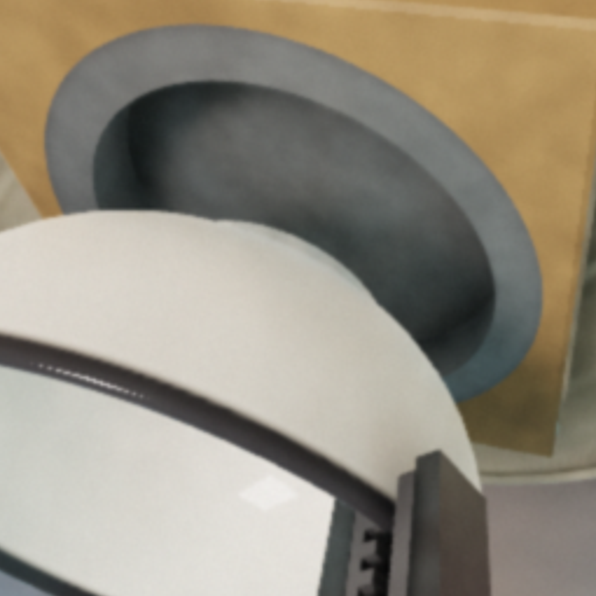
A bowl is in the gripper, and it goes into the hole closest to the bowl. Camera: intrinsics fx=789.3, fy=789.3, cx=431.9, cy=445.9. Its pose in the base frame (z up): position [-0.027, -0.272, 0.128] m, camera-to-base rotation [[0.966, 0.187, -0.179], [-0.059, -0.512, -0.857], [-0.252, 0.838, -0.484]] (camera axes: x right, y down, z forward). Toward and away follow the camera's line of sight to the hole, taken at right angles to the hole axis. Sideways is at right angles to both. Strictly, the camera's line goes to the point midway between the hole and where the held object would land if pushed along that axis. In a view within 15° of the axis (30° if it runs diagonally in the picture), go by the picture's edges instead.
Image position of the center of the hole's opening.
(294, 268)
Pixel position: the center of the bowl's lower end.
(277, 308)
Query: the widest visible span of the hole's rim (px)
435 px
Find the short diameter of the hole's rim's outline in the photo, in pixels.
262 px
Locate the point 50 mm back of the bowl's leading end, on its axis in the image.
(179, 517)
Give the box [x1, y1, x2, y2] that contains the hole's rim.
[92, 81, 495, 390]
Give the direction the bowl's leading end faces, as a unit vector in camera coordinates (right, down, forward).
[0.25, -0.83, 0.50]
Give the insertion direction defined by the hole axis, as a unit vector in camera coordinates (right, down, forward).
[0.25, -0.84, 0.48]
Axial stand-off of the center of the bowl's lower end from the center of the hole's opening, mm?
1 mm
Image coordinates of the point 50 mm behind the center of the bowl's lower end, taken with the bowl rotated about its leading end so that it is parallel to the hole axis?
(180, 519)
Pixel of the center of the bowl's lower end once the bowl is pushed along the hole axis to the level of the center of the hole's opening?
(279, 302)
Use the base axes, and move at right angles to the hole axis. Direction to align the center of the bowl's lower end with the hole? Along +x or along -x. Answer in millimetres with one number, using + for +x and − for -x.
6
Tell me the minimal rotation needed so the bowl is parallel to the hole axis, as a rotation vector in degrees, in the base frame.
[1, 0, 0]
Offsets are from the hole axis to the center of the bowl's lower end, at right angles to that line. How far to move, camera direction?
13 mm toward the camera.
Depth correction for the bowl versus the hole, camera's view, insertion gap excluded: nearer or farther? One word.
nearer
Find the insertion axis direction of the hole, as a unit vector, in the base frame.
[0.00, 0.00, -1.00]
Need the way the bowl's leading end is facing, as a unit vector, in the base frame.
[0.00, -0.02, -1.00]
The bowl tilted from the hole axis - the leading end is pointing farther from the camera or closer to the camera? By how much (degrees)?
Farther, 1°
